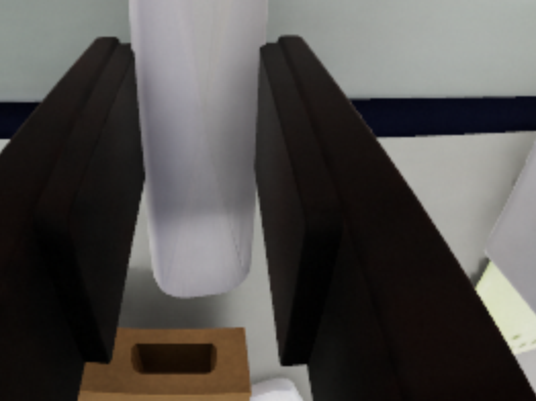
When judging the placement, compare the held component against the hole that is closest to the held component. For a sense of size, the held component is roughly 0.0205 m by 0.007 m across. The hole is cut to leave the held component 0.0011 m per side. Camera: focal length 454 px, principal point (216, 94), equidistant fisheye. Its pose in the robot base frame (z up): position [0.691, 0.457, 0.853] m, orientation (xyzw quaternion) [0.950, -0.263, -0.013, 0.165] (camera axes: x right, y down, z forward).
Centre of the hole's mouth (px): (173, 358)
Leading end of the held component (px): (202, 288)
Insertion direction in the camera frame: [-0.02, 0.84, 0.55]
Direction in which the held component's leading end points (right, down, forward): [-0.01, 0.90, 0.44]
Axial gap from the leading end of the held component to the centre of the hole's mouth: 29 mm
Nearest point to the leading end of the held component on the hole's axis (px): (167, 305)
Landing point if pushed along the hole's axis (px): (202, 343)
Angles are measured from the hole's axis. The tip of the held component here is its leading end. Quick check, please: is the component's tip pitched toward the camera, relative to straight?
Yes
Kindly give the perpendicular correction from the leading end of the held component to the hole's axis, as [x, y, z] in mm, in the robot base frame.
[-7.2, 3.0, 4.3]
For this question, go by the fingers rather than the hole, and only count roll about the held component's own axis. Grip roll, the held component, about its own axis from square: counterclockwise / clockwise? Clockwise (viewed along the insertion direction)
Counterclockwise
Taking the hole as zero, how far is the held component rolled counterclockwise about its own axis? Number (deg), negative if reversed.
+7.4
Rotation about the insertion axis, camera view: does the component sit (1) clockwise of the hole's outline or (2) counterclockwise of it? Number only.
2
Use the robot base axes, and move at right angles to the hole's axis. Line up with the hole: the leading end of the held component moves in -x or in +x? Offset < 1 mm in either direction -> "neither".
-x
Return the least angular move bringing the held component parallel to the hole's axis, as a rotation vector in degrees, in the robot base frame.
[6, -4, -1]
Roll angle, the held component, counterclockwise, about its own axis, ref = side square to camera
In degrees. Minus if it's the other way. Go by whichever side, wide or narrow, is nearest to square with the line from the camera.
+8.2
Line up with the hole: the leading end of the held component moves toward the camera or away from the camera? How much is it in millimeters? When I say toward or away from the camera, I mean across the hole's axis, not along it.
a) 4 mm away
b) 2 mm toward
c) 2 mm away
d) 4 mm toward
d
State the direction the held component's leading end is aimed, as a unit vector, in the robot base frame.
[-0.50, -0.86, -0.13]
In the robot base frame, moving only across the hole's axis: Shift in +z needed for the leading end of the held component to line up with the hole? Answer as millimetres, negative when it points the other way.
+4
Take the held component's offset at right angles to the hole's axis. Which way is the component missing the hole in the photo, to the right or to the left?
It's missing it to the right.
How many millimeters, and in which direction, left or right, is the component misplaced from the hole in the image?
8 mm, right
